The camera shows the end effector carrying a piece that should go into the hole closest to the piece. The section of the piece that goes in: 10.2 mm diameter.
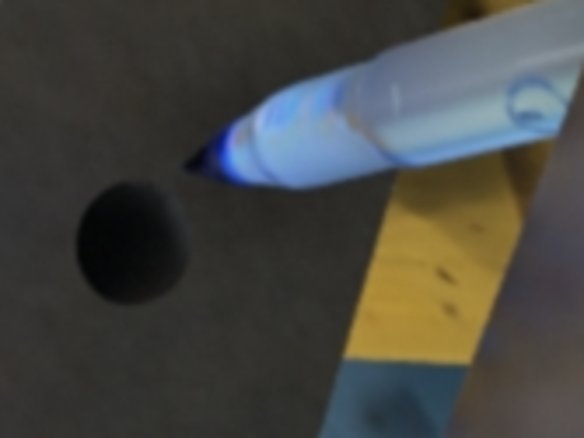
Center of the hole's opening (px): (136, 241)
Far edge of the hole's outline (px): (191, 226)
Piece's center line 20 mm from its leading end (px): (336, 126)
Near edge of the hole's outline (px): (77, 258)
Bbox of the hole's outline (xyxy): [76, 179, 192, 305]
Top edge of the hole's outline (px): (125, 180)
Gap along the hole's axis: 3.9 mm
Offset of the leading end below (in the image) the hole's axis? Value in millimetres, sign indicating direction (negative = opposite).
-5.3
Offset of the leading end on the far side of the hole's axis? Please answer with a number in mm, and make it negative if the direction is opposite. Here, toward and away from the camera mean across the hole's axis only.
3.1
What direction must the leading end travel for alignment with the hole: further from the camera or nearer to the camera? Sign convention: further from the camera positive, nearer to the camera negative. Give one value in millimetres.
-3.1
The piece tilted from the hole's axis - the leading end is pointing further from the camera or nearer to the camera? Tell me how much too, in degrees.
1° further
